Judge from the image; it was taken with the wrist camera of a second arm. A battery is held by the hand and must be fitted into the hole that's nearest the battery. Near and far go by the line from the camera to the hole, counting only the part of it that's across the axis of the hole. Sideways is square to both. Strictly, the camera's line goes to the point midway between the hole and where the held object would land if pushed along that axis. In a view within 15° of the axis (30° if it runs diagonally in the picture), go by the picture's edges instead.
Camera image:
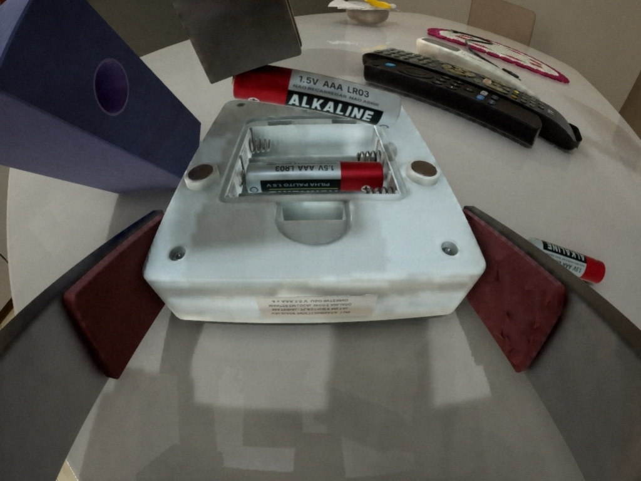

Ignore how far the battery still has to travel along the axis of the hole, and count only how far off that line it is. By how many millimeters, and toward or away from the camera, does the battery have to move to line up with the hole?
7 mm toward the camera.
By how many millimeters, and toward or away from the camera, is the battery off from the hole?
7 mm away from the camera.
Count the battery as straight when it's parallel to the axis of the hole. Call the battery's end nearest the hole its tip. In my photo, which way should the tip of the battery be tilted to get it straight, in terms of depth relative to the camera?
Away from the camera
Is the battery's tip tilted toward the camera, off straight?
Yes.
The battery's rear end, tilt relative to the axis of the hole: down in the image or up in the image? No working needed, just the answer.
down
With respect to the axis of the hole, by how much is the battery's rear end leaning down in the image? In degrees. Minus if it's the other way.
13.3
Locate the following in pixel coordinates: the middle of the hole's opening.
(112,86)
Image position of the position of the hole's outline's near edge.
(95,91)
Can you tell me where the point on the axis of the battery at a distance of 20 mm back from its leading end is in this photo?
(308,91)
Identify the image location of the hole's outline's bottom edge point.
(116,112)
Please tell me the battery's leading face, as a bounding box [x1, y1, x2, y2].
[228, 61, 237, 97]
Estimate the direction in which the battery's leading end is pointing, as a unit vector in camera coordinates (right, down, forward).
[-0.97, -0.13, -0.21]
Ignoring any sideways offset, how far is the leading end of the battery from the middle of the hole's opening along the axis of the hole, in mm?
33 mm
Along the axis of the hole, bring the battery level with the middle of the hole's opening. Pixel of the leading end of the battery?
(128,99)
